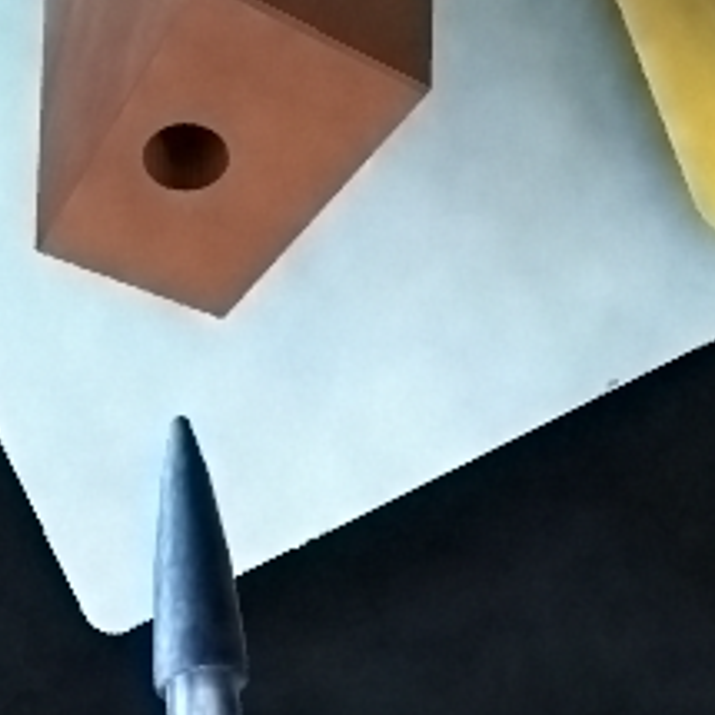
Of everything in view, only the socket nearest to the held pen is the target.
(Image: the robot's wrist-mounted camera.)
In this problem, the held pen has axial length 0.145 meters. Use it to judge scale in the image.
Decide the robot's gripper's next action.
Swing the held pen's tail end 6° left and 4° farther from the camera, pivoting on its leading end. Shift the held pen 5.5 mm closer to the camera. Then slide it straight in.
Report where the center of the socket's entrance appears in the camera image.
(185, 158)
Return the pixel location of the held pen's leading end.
(180, 421)
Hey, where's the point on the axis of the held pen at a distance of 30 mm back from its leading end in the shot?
(202, 689)
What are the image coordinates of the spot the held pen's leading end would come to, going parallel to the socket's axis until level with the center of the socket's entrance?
(186, 197)
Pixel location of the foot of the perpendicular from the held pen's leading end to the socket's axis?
(178, 391)
